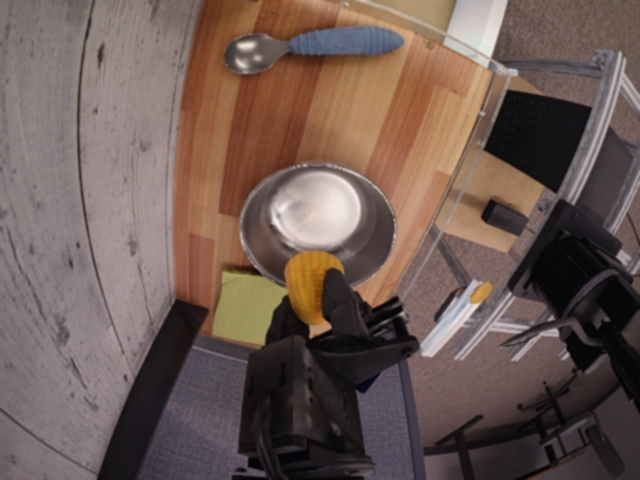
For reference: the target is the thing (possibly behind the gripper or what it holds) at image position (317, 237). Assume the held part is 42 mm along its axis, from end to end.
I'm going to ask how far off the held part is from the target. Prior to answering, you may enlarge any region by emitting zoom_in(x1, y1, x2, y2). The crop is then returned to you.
zoom_in(200, 110, 470, 380)
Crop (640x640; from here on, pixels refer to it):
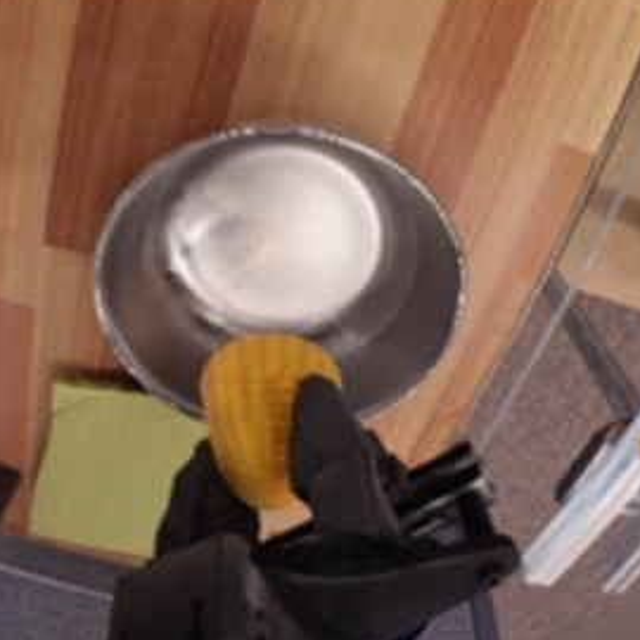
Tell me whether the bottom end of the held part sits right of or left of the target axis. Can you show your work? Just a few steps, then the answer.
Leading end at (270, 389), target at (279, 303)
Gap along the axis ≈ 27.9 mm
Pushed straight in, it lands at (272, 336)
Its miss has a component of 5.7 px left
Scale that way ≈ 3.14 px/mm
Offset = 5.7 / 3.14 = 1.8 mm
=> left
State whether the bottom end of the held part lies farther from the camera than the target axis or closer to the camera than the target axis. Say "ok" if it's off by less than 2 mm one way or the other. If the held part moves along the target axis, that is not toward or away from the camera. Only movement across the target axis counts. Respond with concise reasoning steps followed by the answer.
Leading end at (270, 389), target at (279, 303)
Gap along the axis ≈ 27.9 mm
Pushed straight in, it lands at (272, 336)
Its miss has a component of 33.0 px farther from the camera
Scale that way ≈ 2.65 px/mm
Offset = 33.0 / 2.65 = 12.5 mm
=> farther
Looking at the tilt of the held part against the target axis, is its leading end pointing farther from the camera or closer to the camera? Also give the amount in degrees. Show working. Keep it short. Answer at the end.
Leading end at (270, 389)
30 mm back along its center line: (271, 467)
If it were straight, that would be at (268, 462)
The difference has a component of 4.4 px farther from the camera
At about 2.76 px/mm, that's 4.4 / 2.76 = 1.6 mm
Its rear end leans asin(1.6 / 30) = 3° that way, so its leading end points closer to the camera
=> 3 degrees closer
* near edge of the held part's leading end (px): (272, 333)
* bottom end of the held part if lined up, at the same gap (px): (278, 354)
